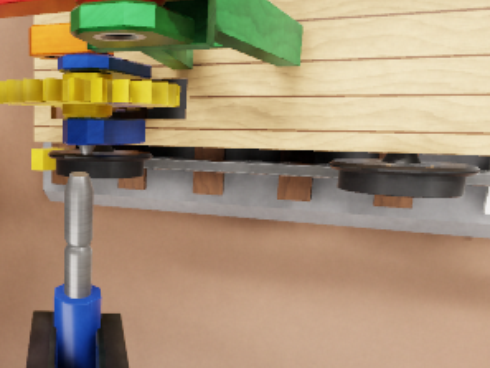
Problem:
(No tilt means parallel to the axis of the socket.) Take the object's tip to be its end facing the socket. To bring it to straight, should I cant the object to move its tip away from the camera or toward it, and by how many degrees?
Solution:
Tip away from the camera, 11°
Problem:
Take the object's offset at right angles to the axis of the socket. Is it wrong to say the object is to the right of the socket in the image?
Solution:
Yes
